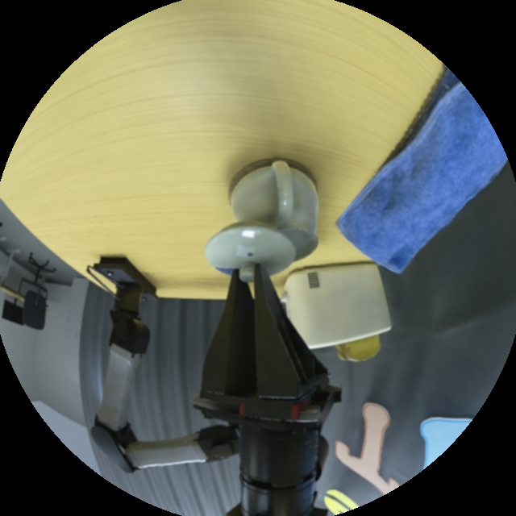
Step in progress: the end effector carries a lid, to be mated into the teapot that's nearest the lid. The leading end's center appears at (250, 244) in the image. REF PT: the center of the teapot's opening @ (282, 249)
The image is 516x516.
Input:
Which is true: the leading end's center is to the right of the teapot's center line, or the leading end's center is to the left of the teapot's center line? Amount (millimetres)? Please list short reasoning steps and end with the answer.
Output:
Leading end at (250, 244), teapot at (282, 249)
Gap along the axis ≈ 4.5 mm
Pushed straight in, it lands at (250, 239)
Its miss has a component of 30.4 px left
Scale that way ≈ 1.27 px/mm
Offset = 30.4 / 1.27 = 23.9 mm
Answer: 23.9 mm left
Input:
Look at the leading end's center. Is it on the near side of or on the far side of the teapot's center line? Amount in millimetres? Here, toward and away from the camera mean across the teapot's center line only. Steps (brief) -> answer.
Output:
Leading end at (250, 244), teapot at (282, 249)
Gap along the axis ≈ 4.5 mm
Pushed straight in, it lands at (250, 239)
Its miss has a component of 13.5 px to the near side
Scale that way ≈ 0.65 px/mm
Offset = 13.5 / 0.65 = 20.8 mm
Answer: 20.8 mm to the near side
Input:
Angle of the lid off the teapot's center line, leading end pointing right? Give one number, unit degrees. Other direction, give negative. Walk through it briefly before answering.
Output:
Leading end at (250, 244)
20 mm back along its center line: (250, 268)
If it were straight, that would be at (252, 269)
The difference has a component of 1.6 px left
At about 1.47 px/mm, that's 1.6 / 1.47 = 1.1 mm
Its back end leans asin(1.1 / 20) = 3° that way, so its leading end points right
Answer: 3
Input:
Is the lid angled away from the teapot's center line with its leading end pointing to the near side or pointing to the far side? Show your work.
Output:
If it were straight, the lid would be seen about 59° from end-on
It's seen about 53° from end-on
Its back end leans 59 - 53 = 6° to the near side, so its leading end points to the far side
Answer: far side
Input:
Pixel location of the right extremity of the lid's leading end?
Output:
(286, 242)
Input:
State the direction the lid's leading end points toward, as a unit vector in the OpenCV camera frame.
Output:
[0.00, -0.84, 0.54]
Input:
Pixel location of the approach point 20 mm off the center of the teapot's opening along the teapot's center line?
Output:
(285, 271)
